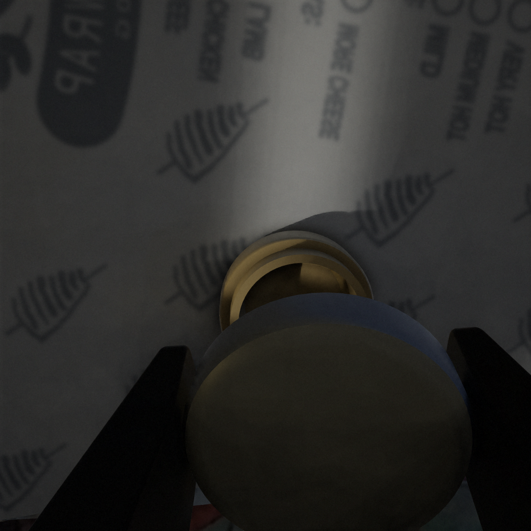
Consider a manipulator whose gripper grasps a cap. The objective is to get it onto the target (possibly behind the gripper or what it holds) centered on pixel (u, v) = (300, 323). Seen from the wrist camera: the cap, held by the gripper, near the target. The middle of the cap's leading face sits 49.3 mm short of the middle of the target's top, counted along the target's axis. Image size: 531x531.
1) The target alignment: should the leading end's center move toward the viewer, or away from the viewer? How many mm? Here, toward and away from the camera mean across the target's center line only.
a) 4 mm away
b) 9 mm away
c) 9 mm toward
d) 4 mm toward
a
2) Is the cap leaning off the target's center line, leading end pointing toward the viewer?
Yes
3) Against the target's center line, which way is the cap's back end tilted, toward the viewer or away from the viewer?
Away
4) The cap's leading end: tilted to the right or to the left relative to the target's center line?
Right
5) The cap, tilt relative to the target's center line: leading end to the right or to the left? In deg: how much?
Right, 9°
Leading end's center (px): (323, 411)
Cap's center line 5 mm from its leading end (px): (325, 434)
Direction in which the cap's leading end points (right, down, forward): [0.06, -0.38, 0.92]
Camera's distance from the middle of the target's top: 13.0 cm
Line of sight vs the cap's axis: 37°
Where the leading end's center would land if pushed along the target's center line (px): (291, 308)
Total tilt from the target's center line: 11°
